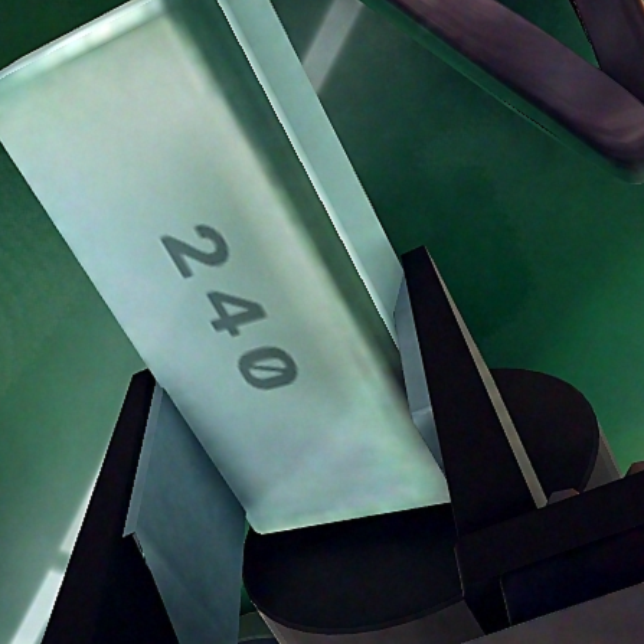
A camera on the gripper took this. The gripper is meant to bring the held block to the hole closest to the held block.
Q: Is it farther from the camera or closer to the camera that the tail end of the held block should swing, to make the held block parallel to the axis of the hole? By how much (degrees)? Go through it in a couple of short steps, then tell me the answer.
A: Leading end at (370, 490)
50 mm back along its center line: (235, 254)
If it were straight, that would be at (231, 249)
The difference has a component of 5.1 px closer to the camera
At about 1.56 px/mm, that's 5.1 / 1.56 = 3.3 mm
Its tail end leans asin(3.3 / 50) = 4° that way, so its leading end points farther from the camera
Answer: Farther, 4 degrees

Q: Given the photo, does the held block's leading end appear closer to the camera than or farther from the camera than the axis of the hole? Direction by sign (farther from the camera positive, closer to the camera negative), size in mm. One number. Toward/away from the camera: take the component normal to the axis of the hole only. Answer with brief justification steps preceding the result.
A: Leading end at (370, 490), hole at (408, 481)
Gap along the axis ≈ 7.8 mm
Pushed straight in, it lands at (389, 523)
Its miss has a component of 27.6 px closer to the camera
Scale that way ≈ 2.99 px/mm
Offset = 27.6 / 2.99 = 9.2 mm
Answer: -9.2

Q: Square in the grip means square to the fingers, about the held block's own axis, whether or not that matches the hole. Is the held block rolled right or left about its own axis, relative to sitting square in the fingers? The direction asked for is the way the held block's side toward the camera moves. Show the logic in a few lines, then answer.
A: Across its leading end, its midline runs from (268, 509) to (484, 469)
Square in the fingers, that would run from (262, 530) to (484, 447)
So it's rolled about 15° left
Answer: Left

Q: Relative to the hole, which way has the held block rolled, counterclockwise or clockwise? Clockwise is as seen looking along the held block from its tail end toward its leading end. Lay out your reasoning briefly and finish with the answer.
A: Across its leading end, its midline runs from (268, 509) to (484, 469)
Matched to the hole, that would run from (262, 530) to (484, 447)
So it's rolled about 16° clockwise
Answer: Clockwise

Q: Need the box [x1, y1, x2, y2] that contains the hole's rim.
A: [303, 415, 524, 549]

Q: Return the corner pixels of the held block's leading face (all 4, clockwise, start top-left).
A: (280, 480), (490, 438), (479, 502), (255, 539)

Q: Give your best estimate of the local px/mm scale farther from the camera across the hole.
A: 2.8

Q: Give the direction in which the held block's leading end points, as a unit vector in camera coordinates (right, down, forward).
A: [0.45, 0.81, 0.38]

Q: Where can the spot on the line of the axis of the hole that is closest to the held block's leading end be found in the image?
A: (390, 448)

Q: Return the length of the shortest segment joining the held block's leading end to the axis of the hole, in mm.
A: 11.5 mm
